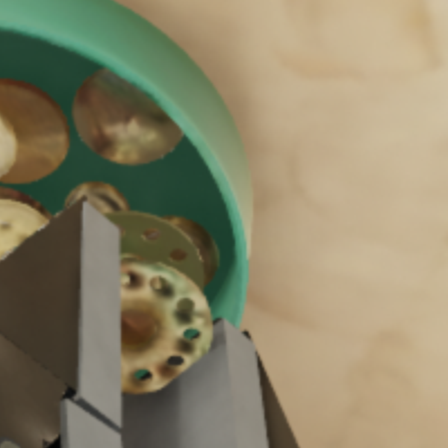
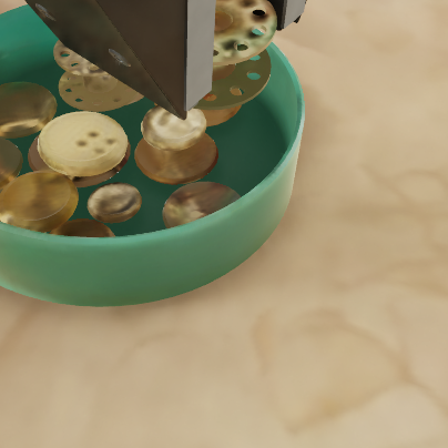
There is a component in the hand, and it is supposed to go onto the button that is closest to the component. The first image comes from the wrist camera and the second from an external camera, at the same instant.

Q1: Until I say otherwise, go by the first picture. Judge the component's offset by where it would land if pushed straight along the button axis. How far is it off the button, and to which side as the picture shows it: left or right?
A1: 4.7 mm to the right
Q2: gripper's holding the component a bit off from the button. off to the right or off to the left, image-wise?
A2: to the right
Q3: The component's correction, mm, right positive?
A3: -4.7 mm
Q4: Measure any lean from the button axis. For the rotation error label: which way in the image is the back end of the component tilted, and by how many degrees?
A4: Right, 8°
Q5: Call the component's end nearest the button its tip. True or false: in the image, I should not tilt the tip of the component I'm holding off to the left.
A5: True
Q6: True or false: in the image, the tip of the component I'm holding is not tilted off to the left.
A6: False
